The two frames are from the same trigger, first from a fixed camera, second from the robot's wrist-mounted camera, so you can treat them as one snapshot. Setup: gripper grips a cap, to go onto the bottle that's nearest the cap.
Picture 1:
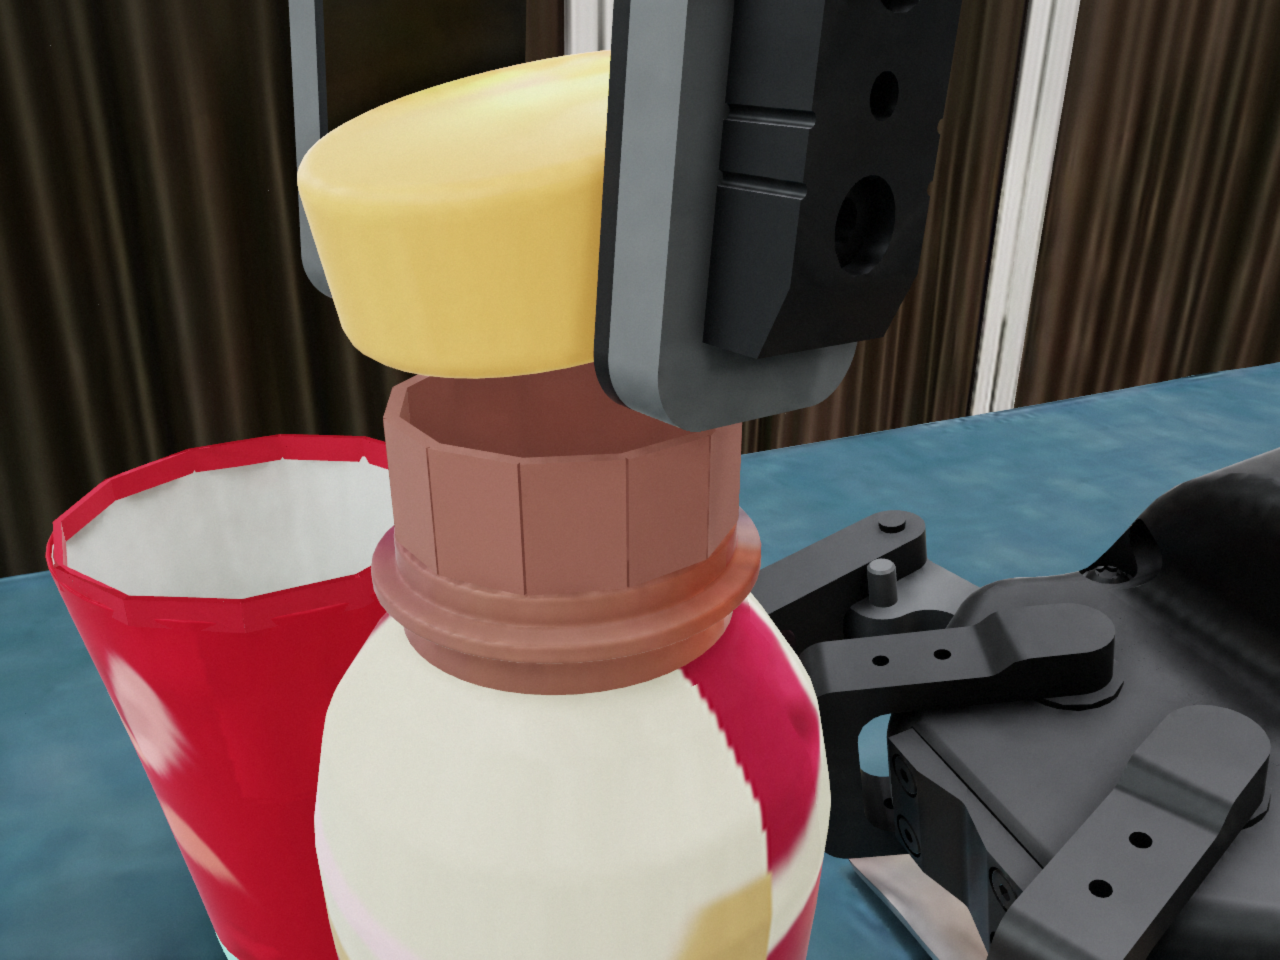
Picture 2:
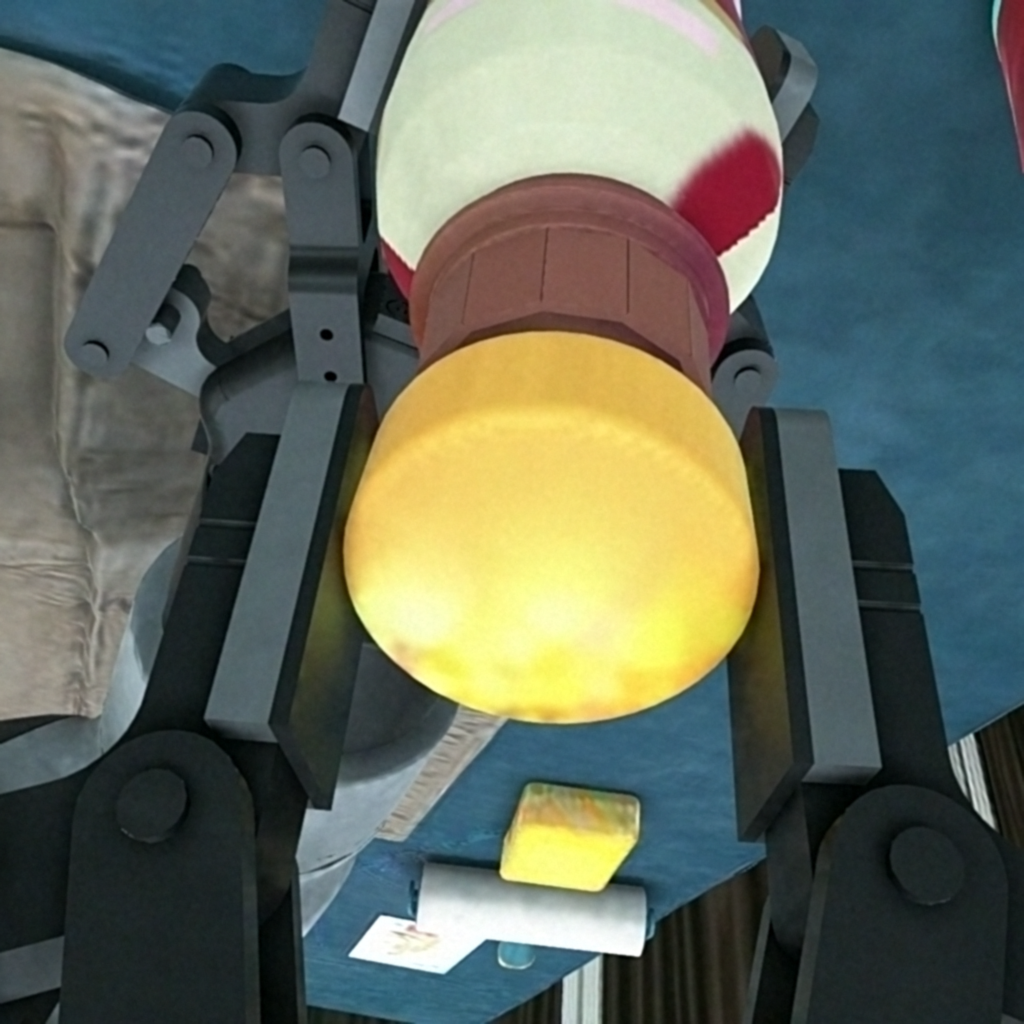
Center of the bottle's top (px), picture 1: x=565, y=392
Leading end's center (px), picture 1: x=556, y=290
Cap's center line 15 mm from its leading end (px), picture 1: x=519, y=122
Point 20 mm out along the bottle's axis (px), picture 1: x=560, y=173
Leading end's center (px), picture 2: x=558, y=485
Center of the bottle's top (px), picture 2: x=559, y=421
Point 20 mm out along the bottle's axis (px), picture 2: x=547, y=567
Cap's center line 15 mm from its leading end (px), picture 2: x=552, y=582
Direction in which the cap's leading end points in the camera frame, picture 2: [0.08, -0.62, 0.78]
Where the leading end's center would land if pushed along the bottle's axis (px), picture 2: x=564, y=419
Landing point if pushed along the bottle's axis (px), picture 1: x=558, y=392
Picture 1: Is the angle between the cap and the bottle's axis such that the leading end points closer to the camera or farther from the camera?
Farther
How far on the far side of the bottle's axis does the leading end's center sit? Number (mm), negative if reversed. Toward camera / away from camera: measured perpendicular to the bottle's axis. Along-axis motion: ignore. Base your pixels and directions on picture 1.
0.2
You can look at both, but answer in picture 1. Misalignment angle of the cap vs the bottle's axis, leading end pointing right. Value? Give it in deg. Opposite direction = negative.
10
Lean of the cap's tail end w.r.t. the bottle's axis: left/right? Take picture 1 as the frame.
Left
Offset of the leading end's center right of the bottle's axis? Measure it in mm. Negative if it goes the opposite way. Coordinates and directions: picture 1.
-0.6
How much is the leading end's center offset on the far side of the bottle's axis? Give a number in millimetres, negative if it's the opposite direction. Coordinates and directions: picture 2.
-0.4
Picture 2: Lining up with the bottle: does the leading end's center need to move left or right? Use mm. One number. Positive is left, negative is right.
0.5
